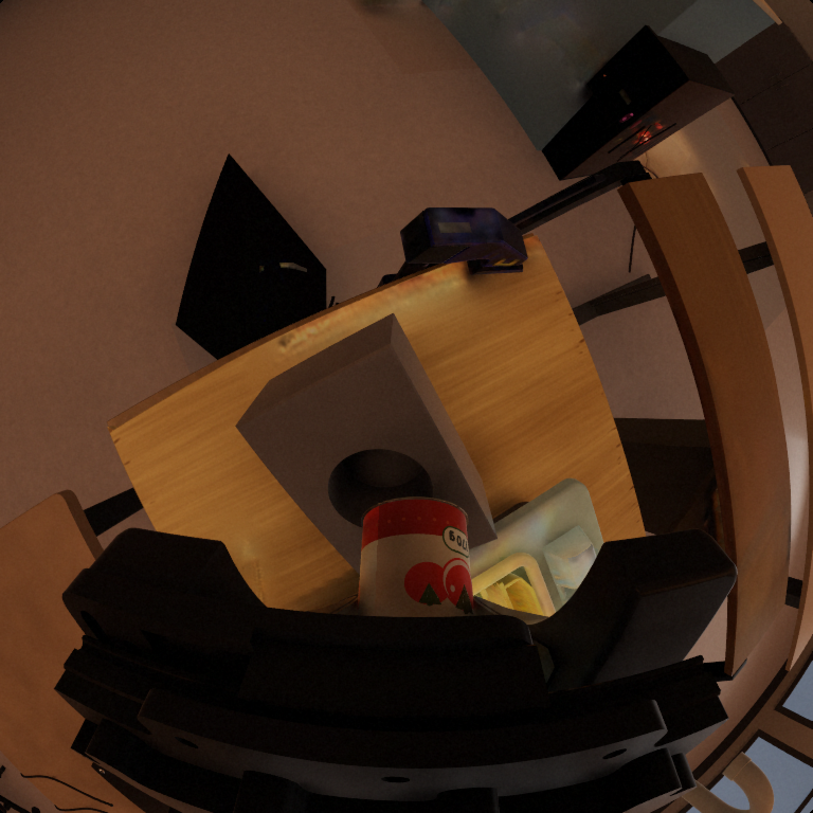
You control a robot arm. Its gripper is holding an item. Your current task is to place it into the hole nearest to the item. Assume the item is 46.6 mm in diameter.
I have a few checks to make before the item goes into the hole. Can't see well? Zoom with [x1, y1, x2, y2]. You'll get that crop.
[270, 360, 590, 680]
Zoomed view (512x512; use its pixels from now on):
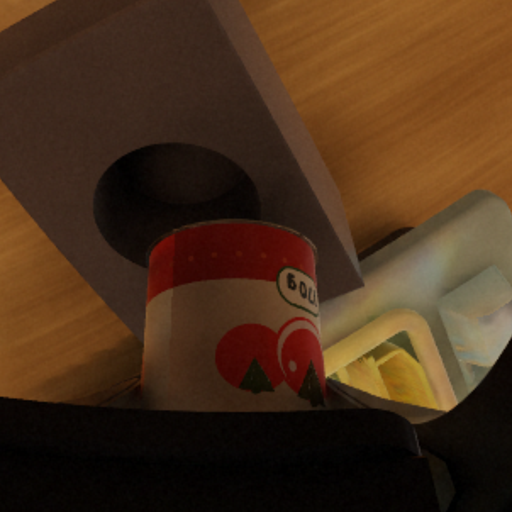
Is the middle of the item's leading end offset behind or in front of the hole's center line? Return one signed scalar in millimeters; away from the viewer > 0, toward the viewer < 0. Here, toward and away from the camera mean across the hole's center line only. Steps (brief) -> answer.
Leading end at [231, 262], hole at [176, 213]
Gap along the axis ≈ 14.0 mm
Pushed straight in, it lands at [230, 229]
Its miss has a component of 15.0 px away from the viewer
Scale that way ≈ 2.67 px/mm
Offset = 15.0 / 2.67 = 5.6 mm
Final answer: 5.6
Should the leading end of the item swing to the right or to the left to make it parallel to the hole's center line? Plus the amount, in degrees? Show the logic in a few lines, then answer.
Leading end at [231, 262]
30 mm back along its center line: [233, 367]
If it were straight, that would be at [234, 348]
The difference has a component of 0.1 px to the right
At about 4.14 px/mm, that's 0.1 / 4.14 = 0.0 mm
Its rear end leans asin(0.0 / 30) = 0° that way
Final answer: 0°
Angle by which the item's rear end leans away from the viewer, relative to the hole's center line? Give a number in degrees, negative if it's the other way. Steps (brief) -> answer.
Leading end at [231, 262]
30 mm back along its center line: [233, 367]
If it were straight, that would be at [234, 348]
The difference has a component of 24.6 px away from the viewer
At about 2.47 px/mm, that's 24.6 / 2.47 = 10.0 mm
Its rear end leans asin(10.0 / 30) = 19° that way, so its leading end points toward the viewer
Final answer: 19
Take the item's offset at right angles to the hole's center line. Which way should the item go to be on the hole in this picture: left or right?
left
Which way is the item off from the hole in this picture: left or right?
right
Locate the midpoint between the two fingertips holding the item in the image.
[229, 394]
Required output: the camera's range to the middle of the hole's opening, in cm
18.0 cm
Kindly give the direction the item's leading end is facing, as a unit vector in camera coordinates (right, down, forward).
[0.00, -0.72, 0.70]
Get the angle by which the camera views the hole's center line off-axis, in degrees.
39°
